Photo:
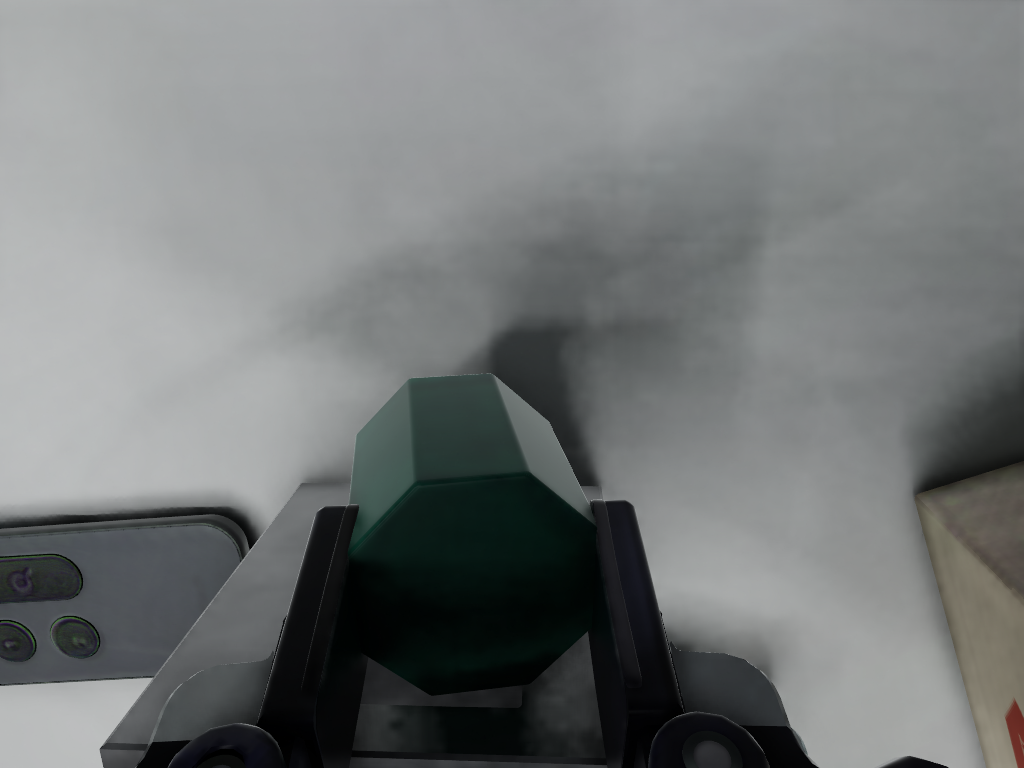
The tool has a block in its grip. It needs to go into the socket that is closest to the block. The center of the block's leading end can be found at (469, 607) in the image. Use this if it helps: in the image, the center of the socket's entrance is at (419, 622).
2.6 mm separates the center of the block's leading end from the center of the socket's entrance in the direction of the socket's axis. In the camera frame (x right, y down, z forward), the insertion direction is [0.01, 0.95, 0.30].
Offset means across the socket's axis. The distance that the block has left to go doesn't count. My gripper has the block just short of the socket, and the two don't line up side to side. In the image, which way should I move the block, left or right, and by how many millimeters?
Left, 9.1 mm
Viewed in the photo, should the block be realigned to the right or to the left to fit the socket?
Left
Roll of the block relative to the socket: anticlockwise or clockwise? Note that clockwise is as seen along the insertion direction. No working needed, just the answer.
Anticlockwise
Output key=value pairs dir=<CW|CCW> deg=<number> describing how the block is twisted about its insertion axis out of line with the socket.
dir=CCW deg=11
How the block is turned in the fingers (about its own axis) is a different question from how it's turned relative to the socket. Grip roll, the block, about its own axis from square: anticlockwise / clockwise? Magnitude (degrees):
Anticlockwise, 6 degrees
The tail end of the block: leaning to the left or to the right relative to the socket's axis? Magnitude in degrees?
Left, 1 degree
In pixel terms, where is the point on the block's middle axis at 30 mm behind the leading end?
(462, 458)
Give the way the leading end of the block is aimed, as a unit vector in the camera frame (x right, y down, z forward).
[0.02, 0.92, 0.38]
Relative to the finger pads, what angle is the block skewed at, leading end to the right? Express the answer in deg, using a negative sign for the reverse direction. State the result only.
1
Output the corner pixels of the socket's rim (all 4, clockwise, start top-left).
(344, 560), (529, 563), (521, 708), (273, 701)
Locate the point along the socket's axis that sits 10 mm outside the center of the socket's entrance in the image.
(416, 573)
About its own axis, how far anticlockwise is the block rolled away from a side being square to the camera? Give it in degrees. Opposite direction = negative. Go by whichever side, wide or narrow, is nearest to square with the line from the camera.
3
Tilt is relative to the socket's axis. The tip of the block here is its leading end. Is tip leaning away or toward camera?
away
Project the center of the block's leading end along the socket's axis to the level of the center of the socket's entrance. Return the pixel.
(470, 620)
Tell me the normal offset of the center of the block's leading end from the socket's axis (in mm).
9.1 mm
